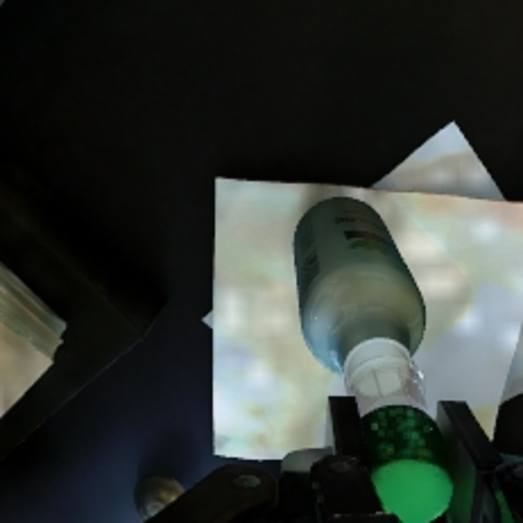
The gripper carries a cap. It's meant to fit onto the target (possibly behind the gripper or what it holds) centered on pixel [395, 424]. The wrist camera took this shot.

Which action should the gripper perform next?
Move the cap 2 mm to the right and 4 mm further from the camera. Then push it straight on.

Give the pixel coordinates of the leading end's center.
(393, 442)

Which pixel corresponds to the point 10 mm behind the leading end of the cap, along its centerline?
(399, 467)

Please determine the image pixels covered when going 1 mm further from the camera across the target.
2.8

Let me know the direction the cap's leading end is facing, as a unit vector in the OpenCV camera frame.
[-0.03, -0.48, 0.88]

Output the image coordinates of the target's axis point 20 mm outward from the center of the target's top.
(409, 470)

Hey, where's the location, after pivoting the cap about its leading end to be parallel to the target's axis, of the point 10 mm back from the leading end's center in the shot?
(399, 466)

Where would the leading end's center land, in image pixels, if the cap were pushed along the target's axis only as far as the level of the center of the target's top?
(385, 416)
